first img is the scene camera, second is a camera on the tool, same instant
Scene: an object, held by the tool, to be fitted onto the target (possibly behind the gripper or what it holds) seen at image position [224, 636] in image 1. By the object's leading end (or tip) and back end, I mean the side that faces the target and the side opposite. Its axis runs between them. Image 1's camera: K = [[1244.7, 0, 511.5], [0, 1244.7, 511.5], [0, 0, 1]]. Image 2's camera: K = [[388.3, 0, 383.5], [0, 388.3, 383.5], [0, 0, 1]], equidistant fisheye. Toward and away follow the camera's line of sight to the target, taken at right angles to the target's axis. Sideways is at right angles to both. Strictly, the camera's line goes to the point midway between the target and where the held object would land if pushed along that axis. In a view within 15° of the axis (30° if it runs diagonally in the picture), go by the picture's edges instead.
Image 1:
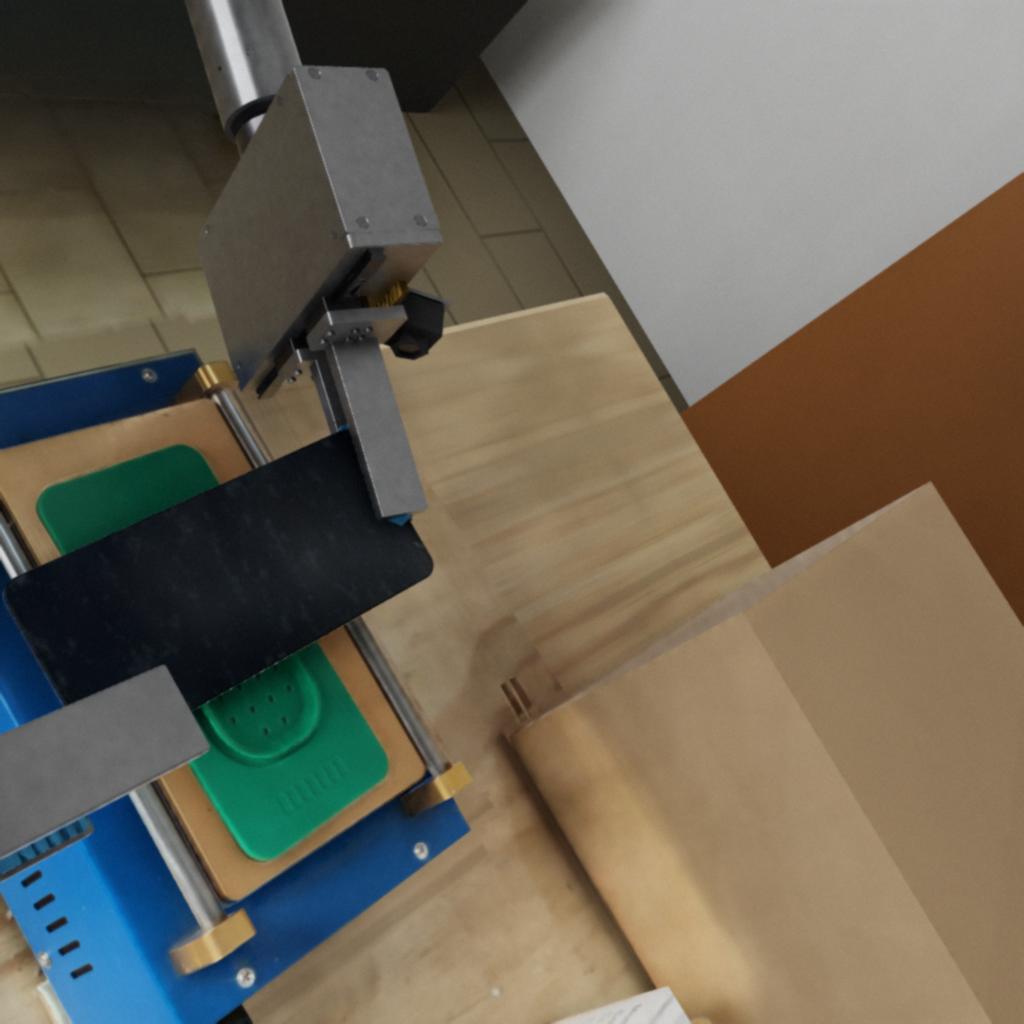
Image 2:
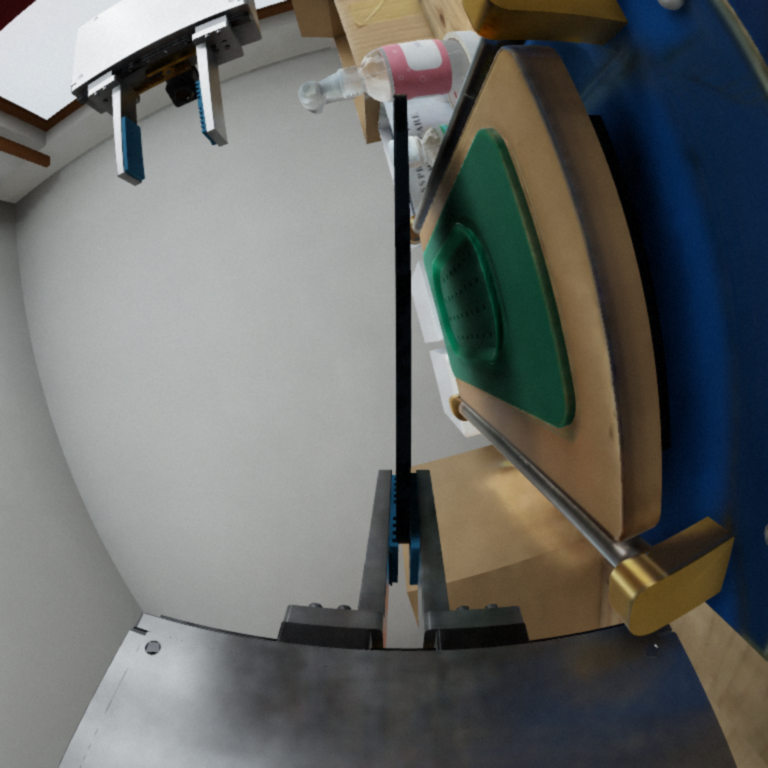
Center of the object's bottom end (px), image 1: [235, 580]
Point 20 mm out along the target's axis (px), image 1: [247, 617]
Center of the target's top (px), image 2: [456, 302]
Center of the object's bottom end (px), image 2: [409, 316]
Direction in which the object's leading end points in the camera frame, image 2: [1.00, 0.00, -0.05]
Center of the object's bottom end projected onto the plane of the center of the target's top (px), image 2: [464, 302]
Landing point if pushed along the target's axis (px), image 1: [208, 603]
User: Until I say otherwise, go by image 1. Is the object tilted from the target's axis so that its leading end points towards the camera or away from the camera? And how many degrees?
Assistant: 15° away
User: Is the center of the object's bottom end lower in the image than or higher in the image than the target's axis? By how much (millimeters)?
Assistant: 14.7 mm higher
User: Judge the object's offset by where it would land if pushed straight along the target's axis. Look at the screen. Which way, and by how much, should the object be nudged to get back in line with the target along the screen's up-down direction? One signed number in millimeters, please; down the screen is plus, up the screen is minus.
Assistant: +14.7 mm
